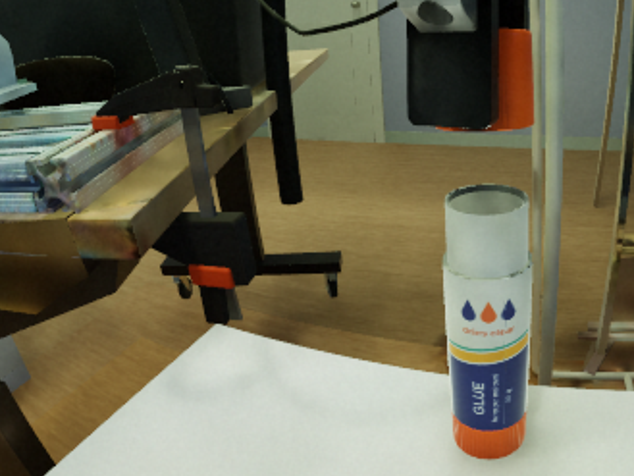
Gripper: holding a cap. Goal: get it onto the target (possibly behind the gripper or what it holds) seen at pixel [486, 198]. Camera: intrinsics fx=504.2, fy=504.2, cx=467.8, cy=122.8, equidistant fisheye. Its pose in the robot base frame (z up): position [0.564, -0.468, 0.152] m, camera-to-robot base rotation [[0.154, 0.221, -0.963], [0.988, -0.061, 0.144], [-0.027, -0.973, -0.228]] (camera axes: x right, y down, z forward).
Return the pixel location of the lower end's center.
(484, 124)
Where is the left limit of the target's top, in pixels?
(444, 199)
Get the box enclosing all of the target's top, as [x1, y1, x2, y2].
[445, 184, 528, 215]
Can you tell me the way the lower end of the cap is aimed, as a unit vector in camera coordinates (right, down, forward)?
[0.03, 0.99, 0.12]
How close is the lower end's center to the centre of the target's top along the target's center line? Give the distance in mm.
21.5 mm
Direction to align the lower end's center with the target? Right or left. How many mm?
right, 0.3 mm
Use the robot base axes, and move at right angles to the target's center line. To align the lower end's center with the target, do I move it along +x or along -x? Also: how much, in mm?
-x, 0.1 mm
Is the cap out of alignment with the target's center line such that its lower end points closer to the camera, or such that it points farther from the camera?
closer
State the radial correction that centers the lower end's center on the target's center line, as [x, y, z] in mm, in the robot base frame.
[-0.1, 0.4, 0.0]
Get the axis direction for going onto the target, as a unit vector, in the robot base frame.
[0.00, 0.00, -1.00]
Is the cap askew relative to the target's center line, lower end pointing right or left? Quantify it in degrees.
0 deg
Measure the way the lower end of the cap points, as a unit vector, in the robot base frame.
[0.10, -0.01, -0.99]
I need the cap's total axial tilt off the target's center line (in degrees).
6 deg
